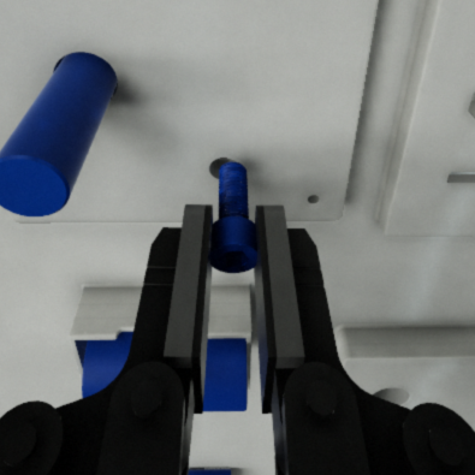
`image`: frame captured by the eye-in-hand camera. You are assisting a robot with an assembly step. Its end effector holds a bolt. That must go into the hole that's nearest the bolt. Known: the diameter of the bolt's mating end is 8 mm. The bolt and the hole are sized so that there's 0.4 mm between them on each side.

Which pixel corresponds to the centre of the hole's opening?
x=224, y=169

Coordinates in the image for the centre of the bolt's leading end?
x=233, y=170

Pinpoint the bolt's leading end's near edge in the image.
x=233, y=160

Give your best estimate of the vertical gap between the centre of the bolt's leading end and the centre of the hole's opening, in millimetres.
5.7 mm

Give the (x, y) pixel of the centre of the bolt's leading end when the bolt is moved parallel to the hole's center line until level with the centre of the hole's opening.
x=232, y=157

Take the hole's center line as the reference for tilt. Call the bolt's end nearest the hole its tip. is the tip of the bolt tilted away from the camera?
no

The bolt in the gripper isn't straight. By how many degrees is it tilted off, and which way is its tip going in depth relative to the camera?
6°, tip toward the camera

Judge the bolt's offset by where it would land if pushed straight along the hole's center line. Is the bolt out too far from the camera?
No

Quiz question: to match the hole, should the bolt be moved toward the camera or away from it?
Away from it
